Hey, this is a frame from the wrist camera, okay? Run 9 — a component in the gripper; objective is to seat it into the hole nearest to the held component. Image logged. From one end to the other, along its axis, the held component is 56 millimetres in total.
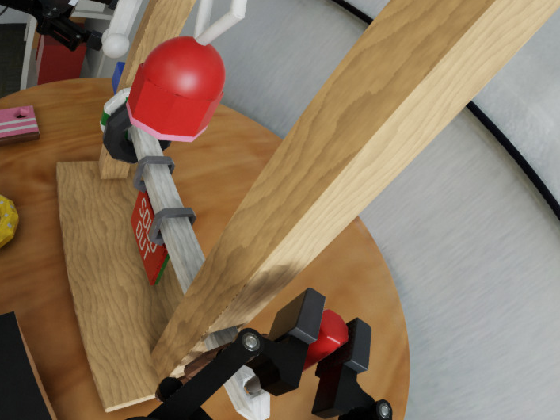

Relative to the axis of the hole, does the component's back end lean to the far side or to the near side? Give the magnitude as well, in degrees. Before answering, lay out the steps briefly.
If it were straight, the component would be seen about 30° from end-on
It's seen about 38° from end-on
Its back end leans 38 - 30 = 8° to the far side, so its leading end points to the near side
Answer: far side, 8°

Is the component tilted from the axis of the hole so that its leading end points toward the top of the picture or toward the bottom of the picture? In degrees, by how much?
down, 3°

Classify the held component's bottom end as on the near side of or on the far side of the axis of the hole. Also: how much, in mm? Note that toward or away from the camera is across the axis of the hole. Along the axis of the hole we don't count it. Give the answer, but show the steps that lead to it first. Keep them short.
Leading end at [248, 389], hole at [252, 386]
Gap along the axis ≈ 3.5 mm
Pushed straight in, it lands at [244, 391]
Its miss has a component of 8.9 px to the near side
Scale that way ≈ 1.92 px/mm
Offset = 8.9 / 1.92 = 4.6 mm
Answer: near side, 4.6 mm
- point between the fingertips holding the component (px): [325, 321]
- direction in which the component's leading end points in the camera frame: [-0.58, 0.62, 0.53]
